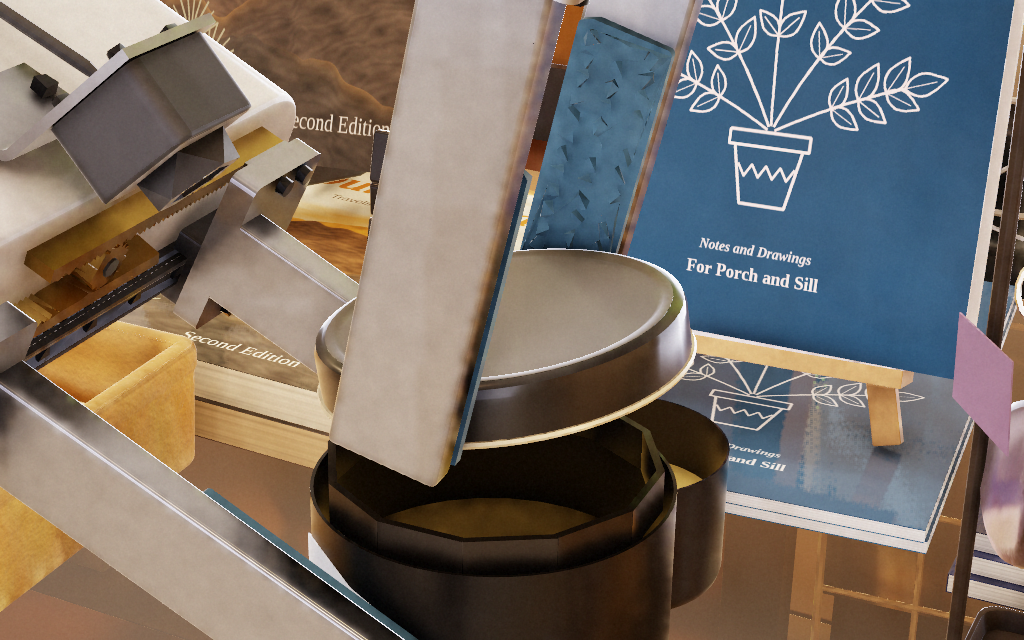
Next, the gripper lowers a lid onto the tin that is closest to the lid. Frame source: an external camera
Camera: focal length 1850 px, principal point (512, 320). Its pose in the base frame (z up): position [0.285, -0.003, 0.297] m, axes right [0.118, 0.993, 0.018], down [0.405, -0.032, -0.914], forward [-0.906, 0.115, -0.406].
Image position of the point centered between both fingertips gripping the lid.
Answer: (486, 355)
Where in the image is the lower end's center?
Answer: (506, 365)
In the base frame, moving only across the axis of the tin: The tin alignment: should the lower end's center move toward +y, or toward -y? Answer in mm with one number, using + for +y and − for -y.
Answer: -3.4
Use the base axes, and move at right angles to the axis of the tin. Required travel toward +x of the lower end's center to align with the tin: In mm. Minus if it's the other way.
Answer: 10.6
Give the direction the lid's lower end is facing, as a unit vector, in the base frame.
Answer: [0.06, 0.14, -0.99]
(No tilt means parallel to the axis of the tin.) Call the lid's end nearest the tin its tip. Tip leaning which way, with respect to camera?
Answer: Toward the camera.
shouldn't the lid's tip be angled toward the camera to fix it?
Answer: no
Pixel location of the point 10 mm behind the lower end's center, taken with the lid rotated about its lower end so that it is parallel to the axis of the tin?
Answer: (507, 313)
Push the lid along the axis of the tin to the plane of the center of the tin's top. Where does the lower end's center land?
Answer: (505, 426)
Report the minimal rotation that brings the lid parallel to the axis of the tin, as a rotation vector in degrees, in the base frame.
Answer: [-8, 4, 0]
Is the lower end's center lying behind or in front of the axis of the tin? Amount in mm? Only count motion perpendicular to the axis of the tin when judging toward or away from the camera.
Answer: Behind, 11.0 mm
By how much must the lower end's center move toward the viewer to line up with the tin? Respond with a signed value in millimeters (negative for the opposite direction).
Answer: 11.0
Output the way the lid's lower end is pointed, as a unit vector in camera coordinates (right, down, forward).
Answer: [0.13, 0.92, 0.36]
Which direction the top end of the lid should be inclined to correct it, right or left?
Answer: It should be inclined to the right.
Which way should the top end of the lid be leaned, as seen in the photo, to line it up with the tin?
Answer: Right
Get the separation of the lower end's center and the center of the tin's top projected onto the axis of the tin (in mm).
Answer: 12.0 mm
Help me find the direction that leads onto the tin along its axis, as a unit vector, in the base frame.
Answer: [0.00, 0.00, -1.00]
